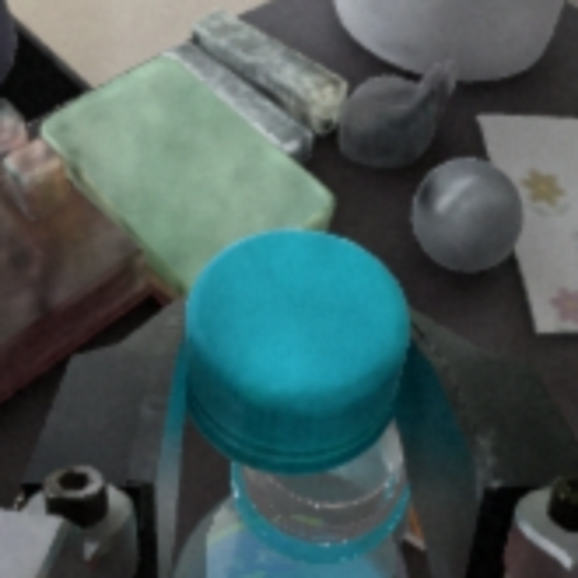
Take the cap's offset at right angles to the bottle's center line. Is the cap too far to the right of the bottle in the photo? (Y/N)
N
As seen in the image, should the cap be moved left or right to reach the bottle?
Right
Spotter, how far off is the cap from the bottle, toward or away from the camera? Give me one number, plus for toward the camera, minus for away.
-5.8 mm
